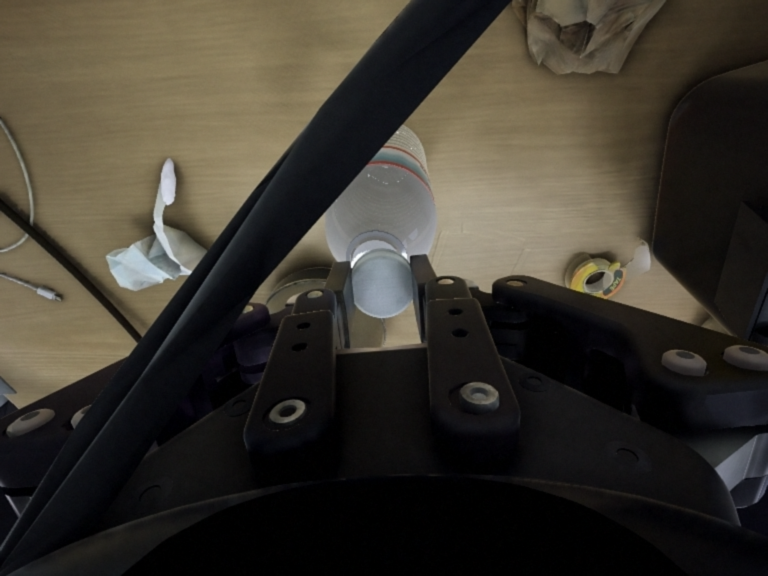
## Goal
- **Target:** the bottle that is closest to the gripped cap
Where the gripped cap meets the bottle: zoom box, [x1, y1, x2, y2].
[320, 220, 430, 330]
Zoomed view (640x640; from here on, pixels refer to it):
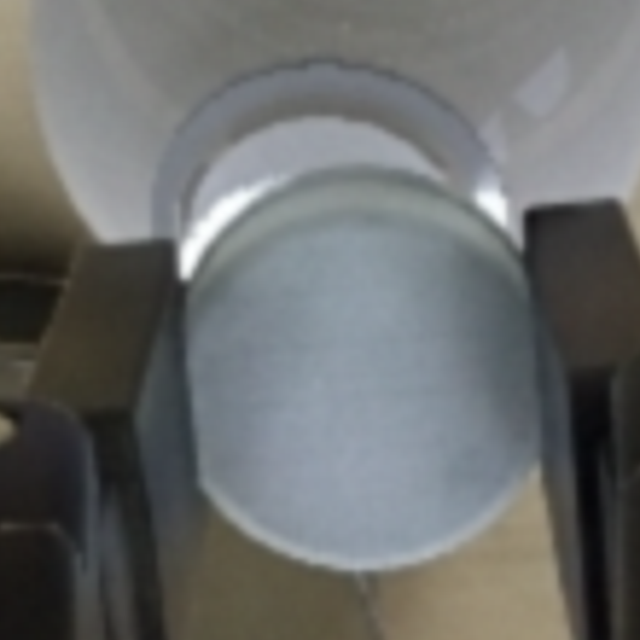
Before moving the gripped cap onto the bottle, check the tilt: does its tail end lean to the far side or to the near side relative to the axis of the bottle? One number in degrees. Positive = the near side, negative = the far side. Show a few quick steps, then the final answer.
Leading end at (361, 347)
10 mm back along its center line: (363, 391)
If it were straight, that would be at (354, 424)
The difference has a component of 30.4 px to the near side
At about 11.58 px/mm, that's 30.4 / 11.58 = 2.6 mm
Its tail end leans asin(2.6 / 10) = 15° that way, so its leading end points to the far side
=> 15
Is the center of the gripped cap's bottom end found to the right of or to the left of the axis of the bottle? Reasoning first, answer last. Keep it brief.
Leading end at (361, 347), bottle at (319, 300)
Gap along the axis ≈ 5.3 mm
Pushed straight on, it lands at (364, 309)
Its miss has a component of 45.9 px right
Scale that way ≈ 12.98 px/mm
Offset = 45.9 / 12.98 = 3.5 mm
=> right
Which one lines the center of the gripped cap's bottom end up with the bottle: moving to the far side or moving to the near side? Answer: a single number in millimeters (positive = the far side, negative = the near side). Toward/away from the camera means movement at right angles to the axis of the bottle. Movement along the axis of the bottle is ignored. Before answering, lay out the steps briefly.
Leading end at (361, 347), bottle at (319, 300)
Gap along the axis ≈ 5.3 mm
Pushed straight on, it lands at (364, 309)
Its miss has a component of 4.1 px to the far side
Scale that way ≈ 10.98 px/mm
Offset = 4.1 / 10.98 = 0.4 mm
=> -0.4
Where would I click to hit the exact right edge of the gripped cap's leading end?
(547, 364)
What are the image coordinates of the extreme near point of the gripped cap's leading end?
(379, 164)
